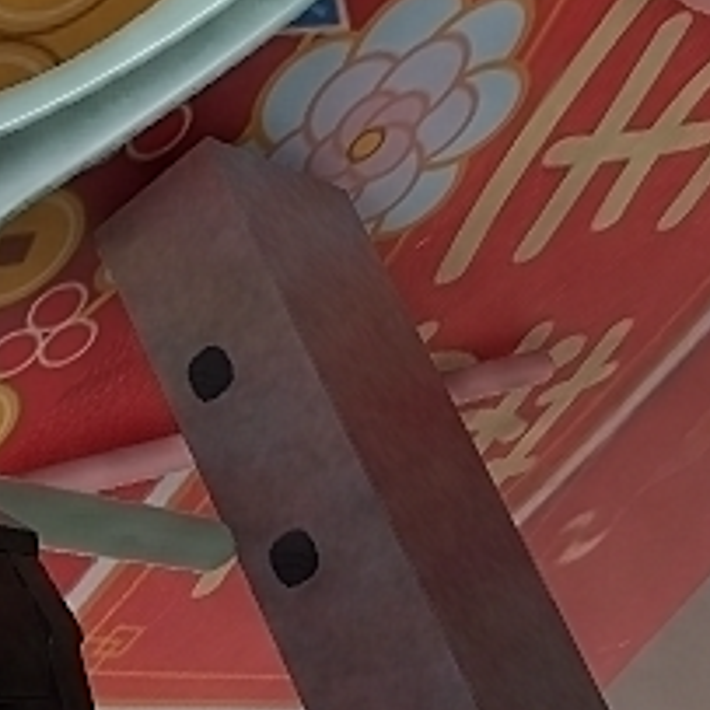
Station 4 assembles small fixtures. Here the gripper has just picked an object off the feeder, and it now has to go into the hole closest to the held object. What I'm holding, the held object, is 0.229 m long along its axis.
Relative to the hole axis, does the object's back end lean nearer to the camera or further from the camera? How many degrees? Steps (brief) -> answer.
If it were straight, the object would be seen about 35° from end-on
It's seen about 33° from end-on
Its back end leans 35 - 33 = 2° nearer to the camera, so its leading end points further from the camera
So: 2 degrees nearer

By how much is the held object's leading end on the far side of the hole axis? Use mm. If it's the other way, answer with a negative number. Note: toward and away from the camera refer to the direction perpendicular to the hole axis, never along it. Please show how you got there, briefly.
Leading end at [220, 547], hole at [294, 558]
Gap along the axis ≈ 12.3 mm
Pushed straight in, it lands at [276, 551]
Its miss has a component of 18.6 px further from the camera
Scale that way ≈ 6.83 px/mm
Offset = 18.6 / 6.83 = 2.7 mm
So: 2.7

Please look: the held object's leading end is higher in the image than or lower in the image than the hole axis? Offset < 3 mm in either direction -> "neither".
neither

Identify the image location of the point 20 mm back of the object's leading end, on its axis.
[121, 530]

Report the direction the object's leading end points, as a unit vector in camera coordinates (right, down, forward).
[0.61, 0.09, 0.79]

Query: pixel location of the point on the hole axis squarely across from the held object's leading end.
[238, 553]
